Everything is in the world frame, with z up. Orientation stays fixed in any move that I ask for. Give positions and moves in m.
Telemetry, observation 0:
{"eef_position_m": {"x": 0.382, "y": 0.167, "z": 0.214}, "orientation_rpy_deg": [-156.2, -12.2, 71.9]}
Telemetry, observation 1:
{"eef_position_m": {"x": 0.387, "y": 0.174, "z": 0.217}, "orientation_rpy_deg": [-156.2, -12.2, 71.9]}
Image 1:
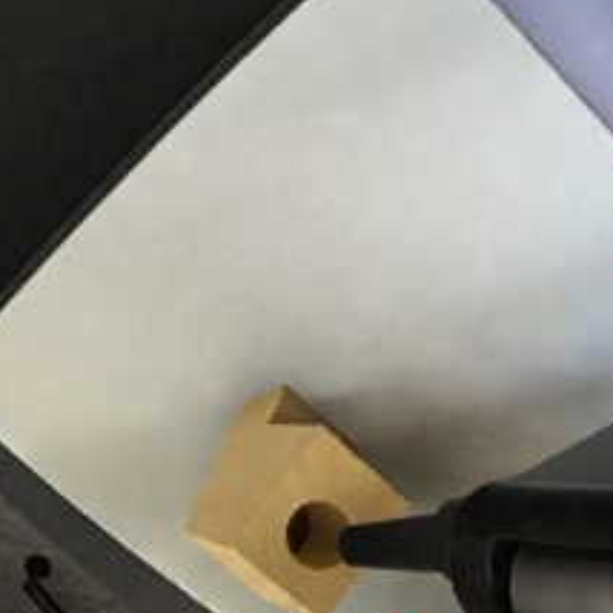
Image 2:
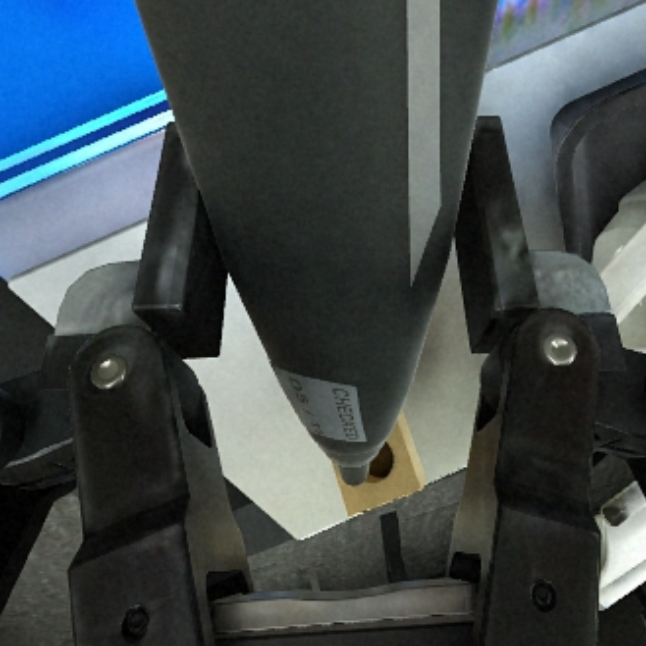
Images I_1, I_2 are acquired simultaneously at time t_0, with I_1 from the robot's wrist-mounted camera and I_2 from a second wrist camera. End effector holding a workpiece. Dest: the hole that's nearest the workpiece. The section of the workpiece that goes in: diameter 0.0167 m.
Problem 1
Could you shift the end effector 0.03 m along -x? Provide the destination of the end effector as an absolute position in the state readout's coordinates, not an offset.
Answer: {"x": 0.357, "y": 0.174, "z": 0.217}
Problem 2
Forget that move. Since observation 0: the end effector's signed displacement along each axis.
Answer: {"x": 0.005, "y": 0.007, "z": 0.003}
